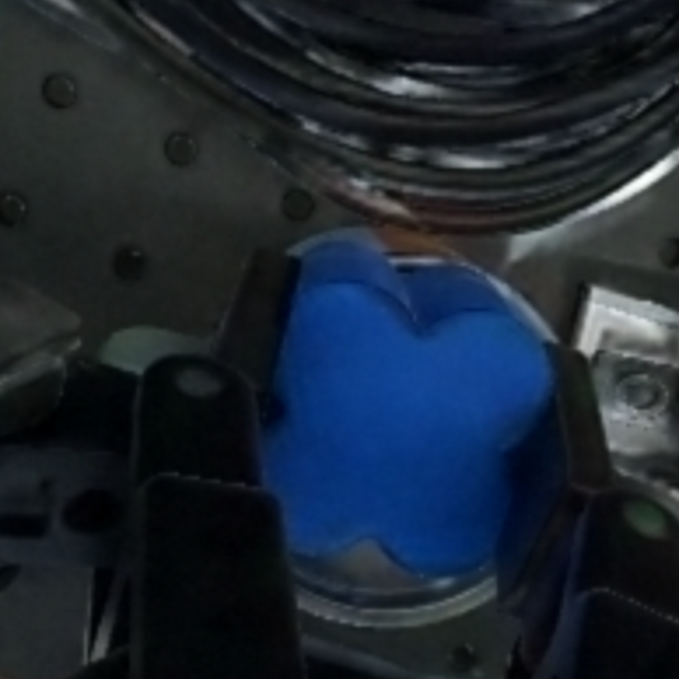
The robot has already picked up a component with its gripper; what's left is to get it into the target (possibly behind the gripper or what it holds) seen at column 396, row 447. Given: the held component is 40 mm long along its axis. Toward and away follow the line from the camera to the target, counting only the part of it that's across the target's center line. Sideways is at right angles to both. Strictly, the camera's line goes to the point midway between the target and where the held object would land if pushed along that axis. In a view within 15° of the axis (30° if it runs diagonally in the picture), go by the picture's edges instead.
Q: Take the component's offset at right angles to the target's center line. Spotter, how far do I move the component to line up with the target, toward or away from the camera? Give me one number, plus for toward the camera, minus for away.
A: -15 mm

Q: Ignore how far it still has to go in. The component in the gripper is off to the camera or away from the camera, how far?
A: To the camera, 15 mm.

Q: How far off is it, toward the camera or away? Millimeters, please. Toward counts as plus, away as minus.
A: +15 mm

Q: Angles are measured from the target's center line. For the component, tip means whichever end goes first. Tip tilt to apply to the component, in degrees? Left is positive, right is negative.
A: +3°

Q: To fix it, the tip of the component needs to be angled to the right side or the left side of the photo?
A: It needs to be angled to the left side.
